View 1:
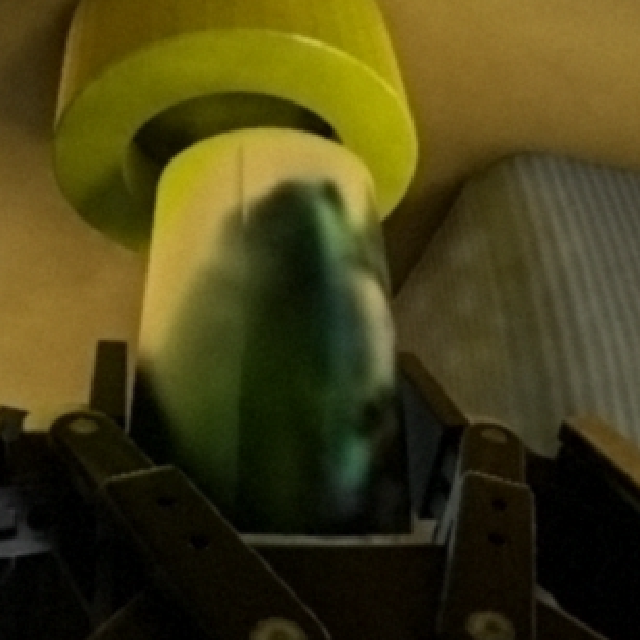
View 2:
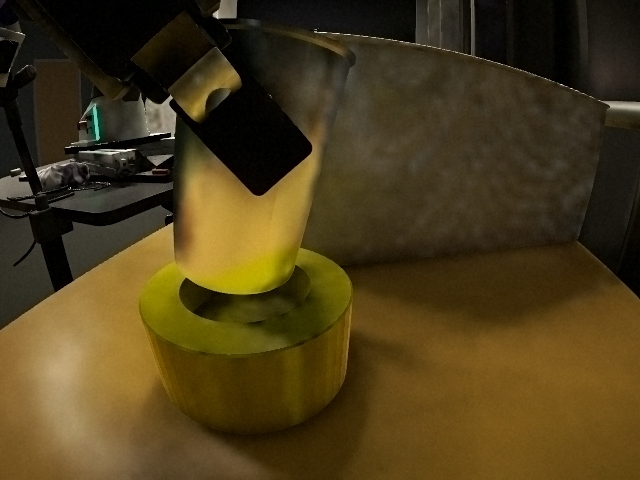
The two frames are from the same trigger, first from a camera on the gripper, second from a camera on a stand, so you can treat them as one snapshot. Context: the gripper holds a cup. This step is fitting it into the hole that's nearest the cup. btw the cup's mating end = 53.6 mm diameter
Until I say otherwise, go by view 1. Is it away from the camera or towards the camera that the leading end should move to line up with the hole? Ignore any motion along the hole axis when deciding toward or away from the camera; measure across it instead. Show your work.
View 1: leading end at (265, 179), hole at (235, 173)
View 2: leading end at (233, 267), hole at (244, 283)
Let g be the gap along the axis, d the offset away from view 1's camera, and s the offset to the right in view 1
s ≈ 7.3 mm
In view 1 it looks 1.6 mm out along the axis: 0.76 g + 0.65 d - 0.02 s = 1.6
In view 2 it looks -4.0 mm across the axis (right is positive): 0.99 d - 0.16 s = -4.0
Solving: g = 4.7 mm, d = -2.9 mm
=> away
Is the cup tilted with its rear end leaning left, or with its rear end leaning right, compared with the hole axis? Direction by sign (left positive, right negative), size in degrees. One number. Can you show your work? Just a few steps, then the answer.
Leading end at (265, 179)
50 mm back along its center line: (267, 382)
If it were straight, that would be at (276, 368)
The difference has a component of 8.4 px left
At about 4.72 px/mm, that's 8.4 / 4.72 = 1.8 mm
Its rear end leans asin(1.8 / 50) = 2° that way, so its leading end points right
=> 2
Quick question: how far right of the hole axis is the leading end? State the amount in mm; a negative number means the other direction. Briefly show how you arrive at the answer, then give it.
Leading end at (265, 179), hole at (235, 173)
Gap along the axis ≈ 4.7 mm
Pushed straight in, it lands at (264, 164)
Its miss has a component of 29.6 px right
Scale that way ≈ 4.07 px/mm
Offset = 29.6 / 4.07 = 7.3 mm
=> 7.3
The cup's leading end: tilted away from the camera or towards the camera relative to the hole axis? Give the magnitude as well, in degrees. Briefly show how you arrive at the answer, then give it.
Leading end at (265, 179)
50 mm back along its center line: (267, 382)
If it were straight, that would be at (276, 368)
The difference has a component of 17.2 px away from the camera
At about 1.97 px/mm, that's 17.2 / 1.97 = 8.7 mm
Its rear end leans asin(8.7 / 50) = 10° that way, so its leading end points towards the camera
=> 10° towards
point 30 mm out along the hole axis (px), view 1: (239, 275)
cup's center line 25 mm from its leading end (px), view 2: (239, 211)
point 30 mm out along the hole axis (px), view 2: (238, 215)
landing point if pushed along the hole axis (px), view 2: (234, 276)
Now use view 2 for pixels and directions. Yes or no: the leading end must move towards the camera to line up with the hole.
yes
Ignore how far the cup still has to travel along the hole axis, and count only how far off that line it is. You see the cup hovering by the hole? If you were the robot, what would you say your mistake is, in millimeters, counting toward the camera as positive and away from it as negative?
-6.8 mm
